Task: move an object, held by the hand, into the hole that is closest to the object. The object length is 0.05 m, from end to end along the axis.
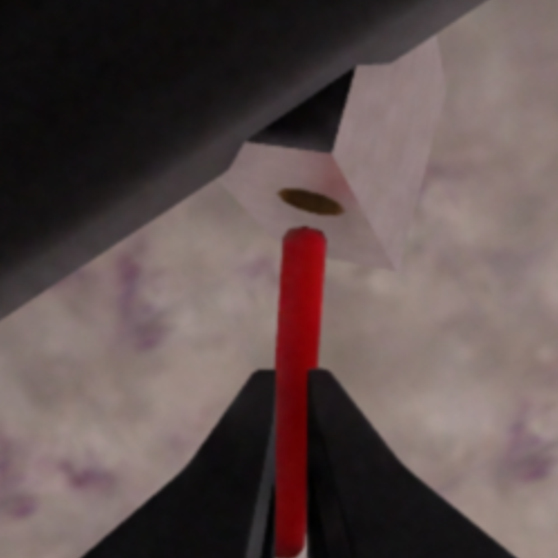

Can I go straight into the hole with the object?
No. Tilt the object's tail end 12° left and 15° towards the camera, pivoting on its leading end. Shift the object 3 mm towards the camera. Then push it straight in.
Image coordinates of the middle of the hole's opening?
x=311, y=202
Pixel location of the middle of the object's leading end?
x=305, y=226
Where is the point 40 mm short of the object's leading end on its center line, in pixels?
x=287, y=495
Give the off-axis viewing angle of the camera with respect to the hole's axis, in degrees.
73°
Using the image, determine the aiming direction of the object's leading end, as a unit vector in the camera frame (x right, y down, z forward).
[0.06, -0.99, -0.15]
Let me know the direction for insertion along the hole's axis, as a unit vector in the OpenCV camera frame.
[0.27, -0.96, 0.10]
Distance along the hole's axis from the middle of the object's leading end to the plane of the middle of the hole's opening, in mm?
3 mm
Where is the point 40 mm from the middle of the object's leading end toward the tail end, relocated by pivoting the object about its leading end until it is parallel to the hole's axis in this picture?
x=227, y=503
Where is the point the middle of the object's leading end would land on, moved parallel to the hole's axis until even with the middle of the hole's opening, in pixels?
x=310, y=208
